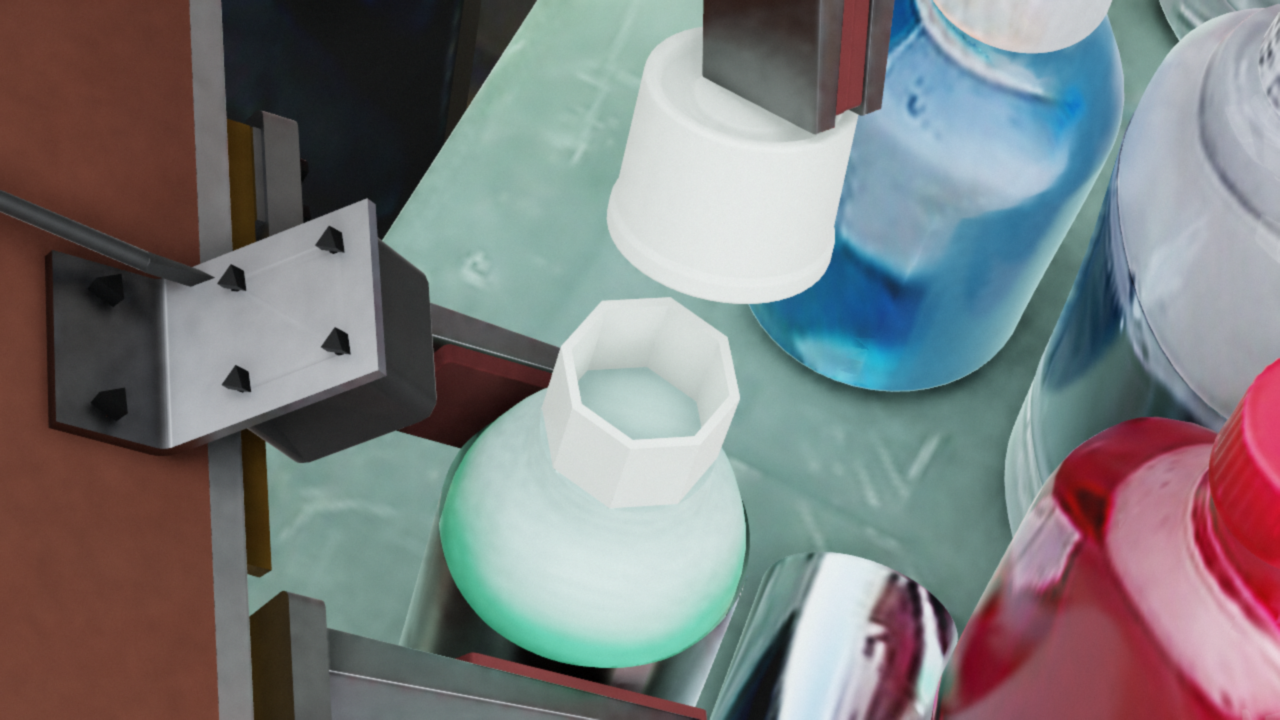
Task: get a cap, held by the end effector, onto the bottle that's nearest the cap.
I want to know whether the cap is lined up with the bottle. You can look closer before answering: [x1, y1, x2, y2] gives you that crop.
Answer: [410, 60, 980, 630]
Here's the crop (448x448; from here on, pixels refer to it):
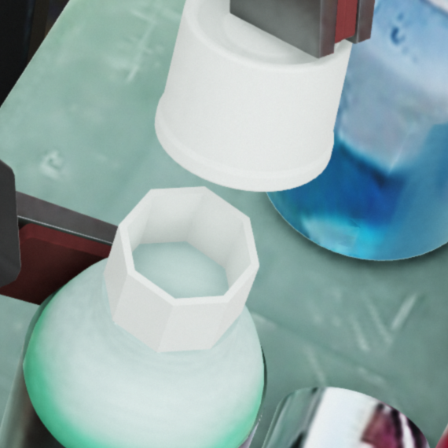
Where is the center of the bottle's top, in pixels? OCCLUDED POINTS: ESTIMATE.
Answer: [188, 245]
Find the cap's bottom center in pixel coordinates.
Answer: [241, 142]
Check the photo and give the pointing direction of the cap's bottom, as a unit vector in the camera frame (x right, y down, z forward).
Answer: [-0.17, 0.79, 0.60]
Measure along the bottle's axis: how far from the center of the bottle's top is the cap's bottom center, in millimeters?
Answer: 22.5 mm
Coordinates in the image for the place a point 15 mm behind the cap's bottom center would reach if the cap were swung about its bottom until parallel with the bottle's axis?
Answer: [258, 95]
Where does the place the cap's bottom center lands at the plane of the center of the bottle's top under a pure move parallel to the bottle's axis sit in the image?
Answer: [218, 209]
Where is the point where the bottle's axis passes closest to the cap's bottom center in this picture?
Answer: [211, 178]
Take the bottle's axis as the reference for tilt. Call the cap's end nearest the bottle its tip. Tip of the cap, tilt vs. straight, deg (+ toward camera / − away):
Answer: 21°
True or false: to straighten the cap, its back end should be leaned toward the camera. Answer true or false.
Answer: true
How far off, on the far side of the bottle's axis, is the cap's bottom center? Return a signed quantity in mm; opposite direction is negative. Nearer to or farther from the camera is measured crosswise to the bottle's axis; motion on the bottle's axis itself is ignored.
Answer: 9.3
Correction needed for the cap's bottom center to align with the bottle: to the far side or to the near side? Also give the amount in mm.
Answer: 9.3 mm to the near side
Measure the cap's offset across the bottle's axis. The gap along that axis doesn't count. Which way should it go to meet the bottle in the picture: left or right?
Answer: Left
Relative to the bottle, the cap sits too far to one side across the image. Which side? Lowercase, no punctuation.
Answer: right
